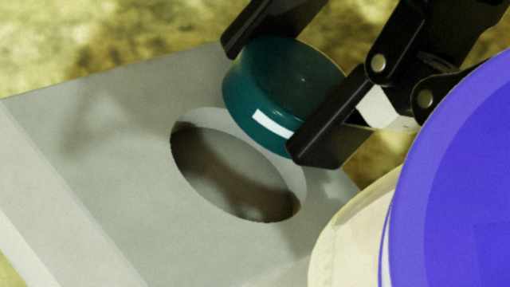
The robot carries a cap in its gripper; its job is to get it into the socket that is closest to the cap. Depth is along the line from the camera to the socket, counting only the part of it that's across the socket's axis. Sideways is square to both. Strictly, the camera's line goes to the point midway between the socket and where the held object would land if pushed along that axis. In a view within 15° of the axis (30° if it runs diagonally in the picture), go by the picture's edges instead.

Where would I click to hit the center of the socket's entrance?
(239, 163)
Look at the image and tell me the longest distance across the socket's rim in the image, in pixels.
152 px
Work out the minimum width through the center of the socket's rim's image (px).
93 px
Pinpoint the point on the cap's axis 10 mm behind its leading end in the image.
(295, 89)
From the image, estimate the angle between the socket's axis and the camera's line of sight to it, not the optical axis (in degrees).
52°
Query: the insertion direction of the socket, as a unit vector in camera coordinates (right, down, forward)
[-0.45, 0.66, 0.60]
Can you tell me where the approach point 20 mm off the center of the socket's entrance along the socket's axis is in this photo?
(270, 117)
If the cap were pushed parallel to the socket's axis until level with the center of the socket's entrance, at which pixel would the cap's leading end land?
(275, 118)
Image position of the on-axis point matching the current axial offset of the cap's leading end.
(243, 156)
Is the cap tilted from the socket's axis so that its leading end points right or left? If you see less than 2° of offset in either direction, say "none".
none
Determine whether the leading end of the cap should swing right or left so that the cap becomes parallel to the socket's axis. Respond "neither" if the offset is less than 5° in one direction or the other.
neither
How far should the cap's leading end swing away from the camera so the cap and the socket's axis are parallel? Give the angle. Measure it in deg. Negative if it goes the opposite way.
1
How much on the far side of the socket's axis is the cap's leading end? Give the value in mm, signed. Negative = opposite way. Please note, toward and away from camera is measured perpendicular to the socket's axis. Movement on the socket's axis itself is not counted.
28.5
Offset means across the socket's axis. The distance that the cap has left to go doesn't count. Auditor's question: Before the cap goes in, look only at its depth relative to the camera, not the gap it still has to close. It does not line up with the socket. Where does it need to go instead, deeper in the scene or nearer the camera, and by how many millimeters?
Nearer the camera, 28.5 mm
